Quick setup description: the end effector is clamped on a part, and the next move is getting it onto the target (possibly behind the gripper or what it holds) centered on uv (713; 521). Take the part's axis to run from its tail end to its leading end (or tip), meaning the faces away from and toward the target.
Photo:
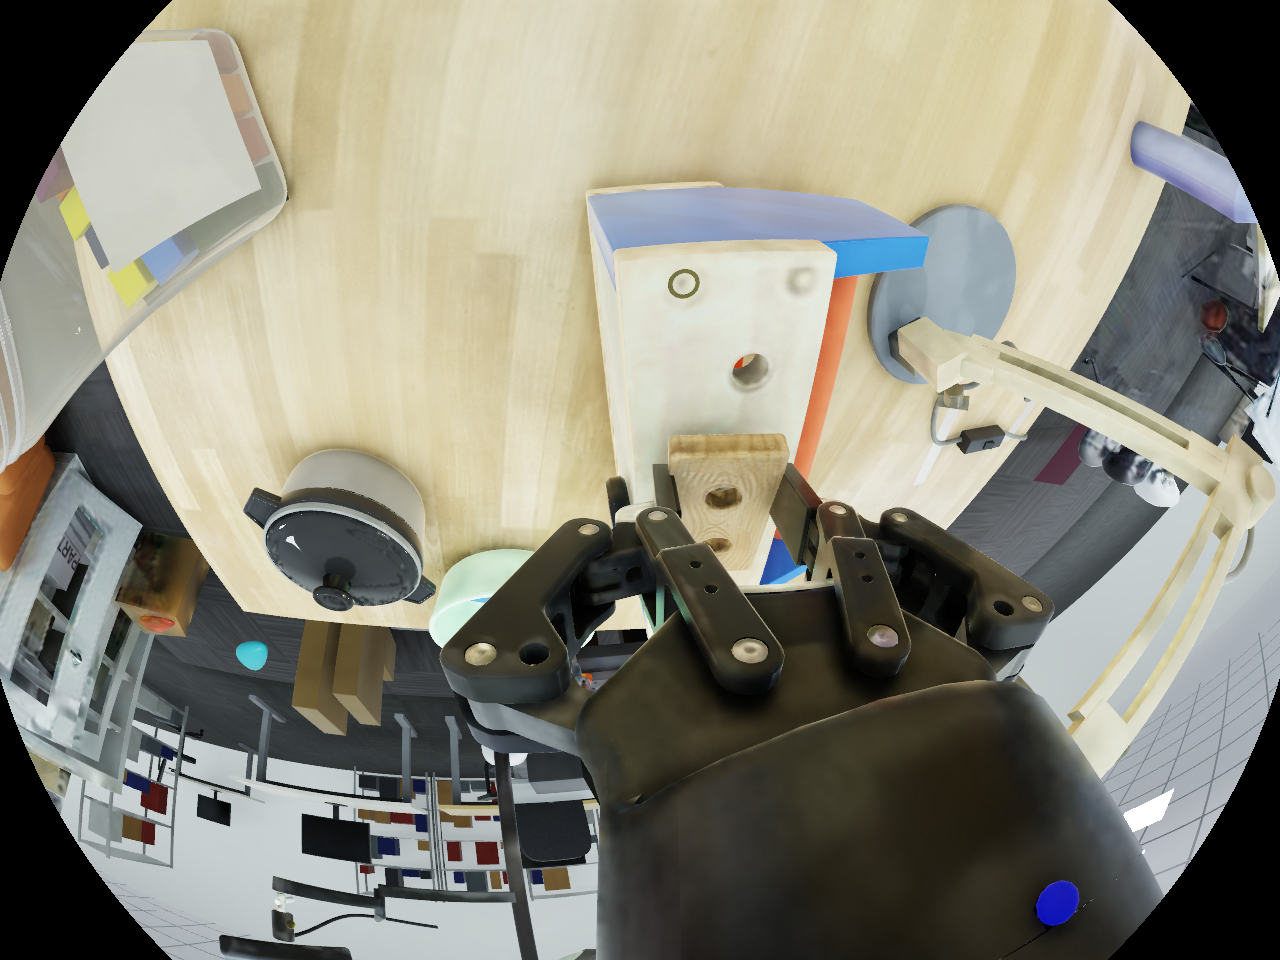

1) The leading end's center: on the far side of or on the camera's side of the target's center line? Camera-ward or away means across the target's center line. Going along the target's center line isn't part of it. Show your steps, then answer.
Leading end at [716, 506], target at [713, 521]
Gap along the axis ≈ 10.0 mm
Pushed straight on, it lands at [710, 488]
Its miss has a component of 32.0 px towards the camera
Scale that way ≈ 1.36 px/mm
Offset = 32.0 / 1.36 = 23.5 mm
=> Camera's side
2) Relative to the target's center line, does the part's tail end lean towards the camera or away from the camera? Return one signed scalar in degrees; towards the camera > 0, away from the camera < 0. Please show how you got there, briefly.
Leading end at [716, 506]
10 mm back along its center line: [719, 527]
If it were straight, that would be at [723, 525]
The difference has a component of 0.8 px away from the camera
At about 1.42 px/mm, that's 0.8 / 1.42 = 0.6 mm
Its tail end leans asin(0.6 / 10) = 3° that way, so its leading end points towards the camera
=> -3
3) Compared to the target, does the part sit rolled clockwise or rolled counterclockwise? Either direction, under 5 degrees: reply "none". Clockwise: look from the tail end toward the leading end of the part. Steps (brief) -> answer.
Across its leading end, its midline runs from [667, 507] to [764, 504]
Matched to the target, that would run from [667, 507] to [764, 504]
So it's rolled about 0°
=> none
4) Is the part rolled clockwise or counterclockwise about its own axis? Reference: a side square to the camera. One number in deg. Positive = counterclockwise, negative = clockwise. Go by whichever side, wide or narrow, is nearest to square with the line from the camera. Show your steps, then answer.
Across its leading end, its midline runs from [667, 507] to [764, 504]
Square to the camera, that would run from [668, 512] to [765, 500]
So it's rolled about 9° clockwise
=> -9
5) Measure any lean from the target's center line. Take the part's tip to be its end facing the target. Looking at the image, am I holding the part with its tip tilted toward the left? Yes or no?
No
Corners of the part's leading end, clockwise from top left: [668, 434], [786, 431], [748, 554], [666, 557]
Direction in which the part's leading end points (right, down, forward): [-0.01, -0.80, 0.60]
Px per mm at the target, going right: 2.2
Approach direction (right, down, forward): [-0.18, -0.71, 0.68]
